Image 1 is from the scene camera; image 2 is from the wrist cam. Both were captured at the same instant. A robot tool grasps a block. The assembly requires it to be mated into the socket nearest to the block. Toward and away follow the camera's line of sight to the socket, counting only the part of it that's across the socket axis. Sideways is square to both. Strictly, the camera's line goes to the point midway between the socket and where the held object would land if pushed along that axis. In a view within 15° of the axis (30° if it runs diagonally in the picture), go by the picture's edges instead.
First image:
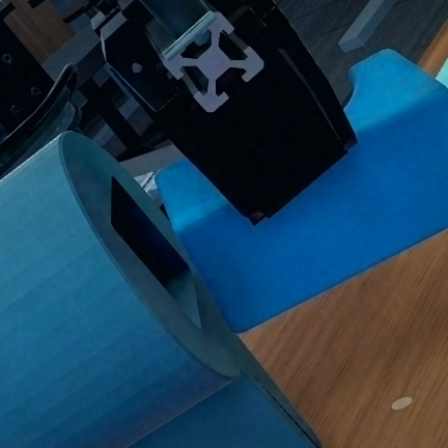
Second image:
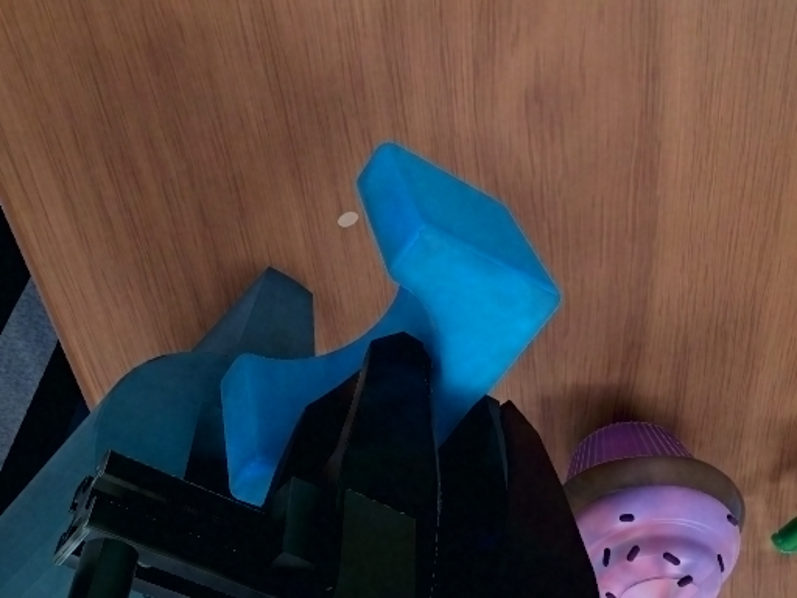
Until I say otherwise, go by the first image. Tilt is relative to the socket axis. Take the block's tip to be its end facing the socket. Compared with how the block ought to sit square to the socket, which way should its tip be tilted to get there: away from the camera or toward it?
Away from the camera

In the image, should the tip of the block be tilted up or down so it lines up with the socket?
down

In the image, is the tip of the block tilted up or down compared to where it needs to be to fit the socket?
up

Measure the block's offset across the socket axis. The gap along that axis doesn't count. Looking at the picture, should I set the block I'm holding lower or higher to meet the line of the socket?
higher

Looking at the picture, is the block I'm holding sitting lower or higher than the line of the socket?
lower
